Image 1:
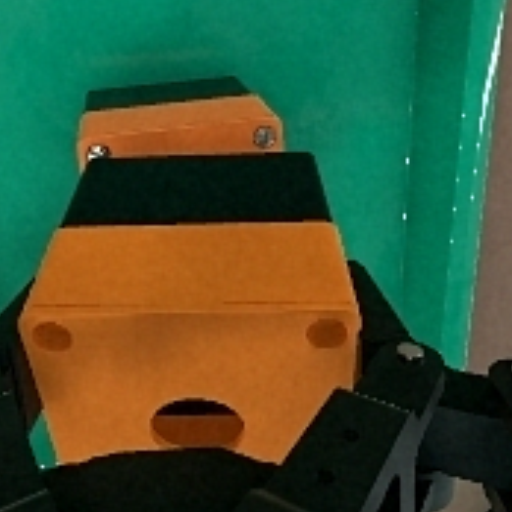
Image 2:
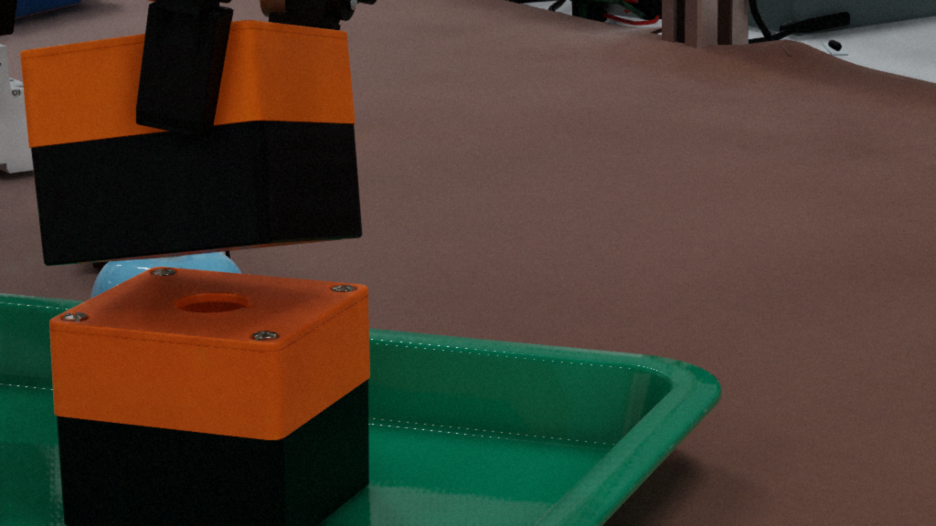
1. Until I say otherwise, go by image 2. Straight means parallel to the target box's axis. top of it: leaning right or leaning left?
left
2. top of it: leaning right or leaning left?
left
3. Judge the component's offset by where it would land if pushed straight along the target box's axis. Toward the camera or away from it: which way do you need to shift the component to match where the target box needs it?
Away
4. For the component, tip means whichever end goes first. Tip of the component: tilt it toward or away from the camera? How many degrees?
Away, 15°
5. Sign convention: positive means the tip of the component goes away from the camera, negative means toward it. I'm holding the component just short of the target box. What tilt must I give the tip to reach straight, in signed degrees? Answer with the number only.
15
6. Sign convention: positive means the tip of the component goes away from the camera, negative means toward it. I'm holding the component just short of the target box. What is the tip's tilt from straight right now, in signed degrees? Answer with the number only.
-15
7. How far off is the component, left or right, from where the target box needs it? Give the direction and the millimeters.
1 mm left
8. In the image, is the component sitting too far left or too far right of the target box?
Left
